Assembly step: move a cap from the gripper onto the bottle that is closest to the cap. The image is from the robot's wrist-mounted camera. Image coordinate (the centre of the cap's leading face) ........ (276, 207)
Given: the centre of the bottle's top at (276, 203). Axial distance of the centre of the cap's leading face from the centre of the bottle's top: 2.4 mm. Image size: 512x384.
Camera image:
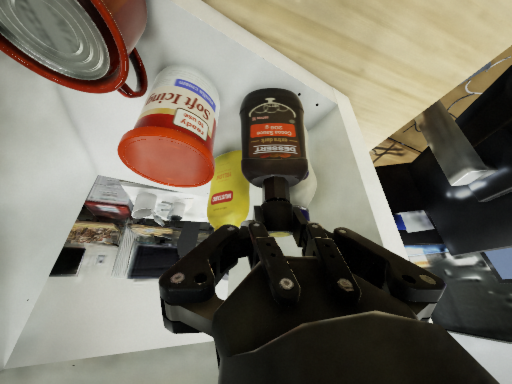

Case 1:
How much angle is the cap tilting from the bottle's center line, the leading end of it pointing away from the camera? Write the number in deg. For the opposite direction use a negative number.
-1
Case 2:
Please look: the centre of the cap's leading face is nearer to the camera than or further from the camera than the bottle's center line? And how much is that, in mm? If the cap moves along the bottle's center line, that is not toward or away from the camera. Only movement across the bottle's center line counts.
Unclear from this view: probably between 0.0 mm and 10.0 mm further. A closer look or another angle would help.
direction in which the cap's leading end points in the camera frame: [0.00, -0.90, 0.44]
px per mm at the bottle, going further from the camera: 0.4
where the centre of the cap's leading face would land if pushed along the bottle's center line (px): (275, 204)
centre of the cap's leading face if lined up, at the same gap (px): (276, 205)
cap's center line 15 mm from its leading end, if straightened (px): (276, 222)
